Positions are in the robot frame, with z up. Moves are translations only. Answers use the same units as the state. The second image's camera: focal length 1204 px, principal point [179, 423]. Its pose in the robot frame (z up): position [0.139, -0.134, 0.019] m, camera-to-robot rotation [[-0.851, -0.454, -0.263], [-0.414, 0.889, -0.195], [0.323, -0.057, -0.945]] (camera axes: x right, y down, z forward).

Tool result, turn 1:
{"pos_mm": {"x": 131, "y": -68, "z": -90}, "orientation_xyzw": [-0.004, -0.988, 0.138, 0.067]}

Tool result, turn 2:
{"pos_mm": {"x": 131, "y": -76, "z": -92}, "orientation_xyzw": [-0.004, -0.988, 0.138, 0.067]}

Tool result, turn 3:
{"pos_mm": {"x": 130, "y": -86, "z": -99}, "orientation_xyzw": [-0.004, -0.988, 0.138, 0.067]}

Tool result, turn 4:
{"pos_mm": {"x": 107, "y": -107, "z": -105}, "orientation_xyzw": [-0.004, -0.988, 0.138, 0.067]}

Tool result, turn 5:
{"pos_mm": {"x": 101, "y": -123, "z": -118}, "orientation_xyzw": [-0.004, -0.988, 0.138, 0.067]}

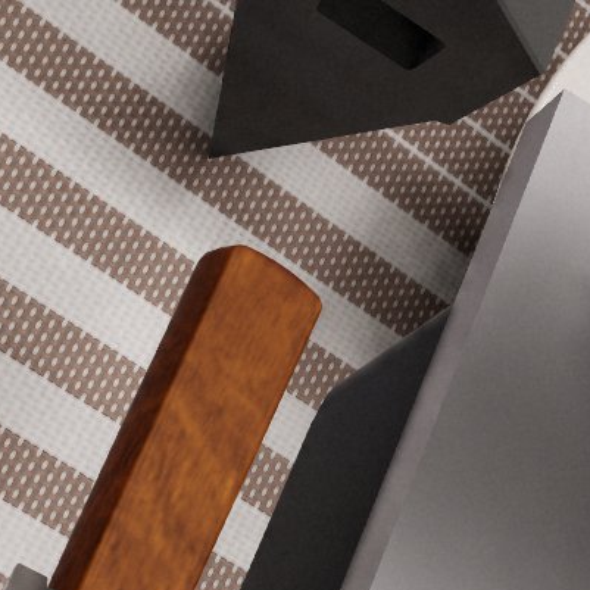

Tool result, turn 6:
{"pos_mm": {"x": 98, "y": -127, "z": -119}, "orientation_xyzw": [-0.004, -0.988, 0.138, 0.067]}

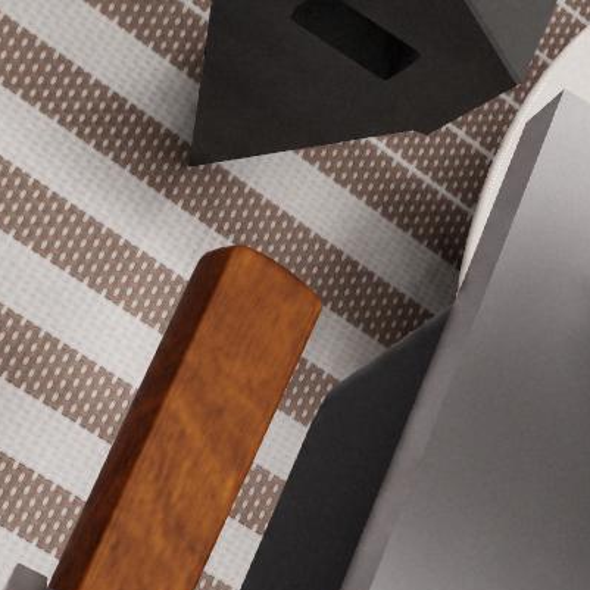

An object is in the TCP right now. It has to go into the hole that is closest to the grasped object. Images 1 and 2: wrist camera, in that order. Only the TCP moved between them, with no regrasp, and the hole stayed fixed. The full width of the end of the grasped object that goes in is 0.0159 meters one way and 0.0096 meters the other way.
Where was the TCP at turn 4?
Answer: {"x": 107, "y": -107, "z": -105}
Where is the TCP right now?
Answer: {"x": 98, "y": -127, "z": -119}
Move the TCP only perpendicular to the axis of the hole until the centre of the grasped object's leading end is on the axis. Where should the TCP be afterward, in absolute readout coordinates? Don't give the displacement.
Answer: {"x": 101, "y": -127, "z": -118}
